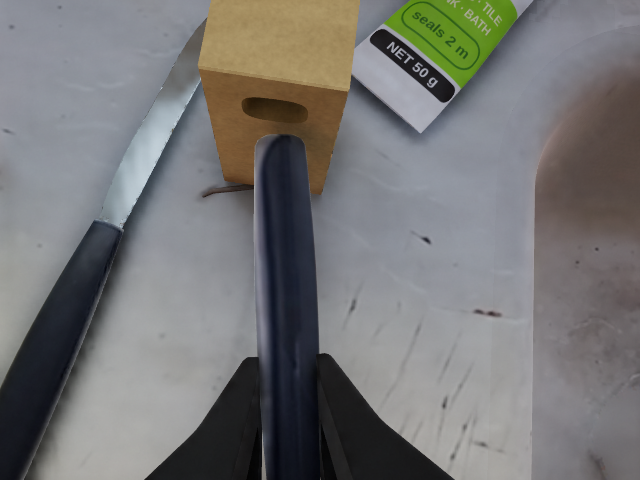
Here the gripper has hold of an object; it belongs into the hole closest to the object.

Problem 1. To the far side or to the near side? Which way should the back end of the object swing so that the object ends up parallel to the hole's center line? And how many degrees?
0°
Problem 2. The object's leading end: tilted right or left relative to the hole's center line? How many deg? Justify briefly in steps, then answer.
Leading end at (279, 136)
50 mm back along its center line: (287, 343)
If it were straight, that would be at (248, 342)
The difference has a component of 39.3 px right
At about 4.53 px/mm, that's 39.3 / 4.53 = 8.7 mm
Its back end leans asin(8.7 / 50) = 10° that way, so its leading end points left
So: left, 10°
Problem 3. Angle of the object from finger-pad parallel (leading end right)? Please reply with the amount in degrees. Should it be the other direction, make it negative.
0
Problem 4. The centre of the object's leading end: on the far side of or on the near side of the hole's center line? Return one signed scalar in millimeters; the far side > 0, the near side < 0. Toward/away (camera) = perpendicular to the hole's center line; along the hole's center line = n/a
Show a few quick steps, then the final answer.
Leading end at (279, 136), hole at (274, 110)
Gap along the axis ≈ 4.2 mm
Pushed straight in, it lands at (282, 120)
Its miss has a component of 8.5 px to the far side
Scale that way ≈ 1.94 px/mm
Offset = 8.5 / 1.94 = 4.4 mm
So: 4.4
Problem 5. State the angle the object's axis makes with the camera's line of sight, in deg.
65°
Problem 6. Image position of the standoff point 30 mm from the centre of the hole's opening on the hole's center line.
(256, 230)
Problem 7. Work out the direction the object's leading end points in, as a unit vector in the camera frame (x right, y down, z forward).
[-0.05, -0.97, 0.24]
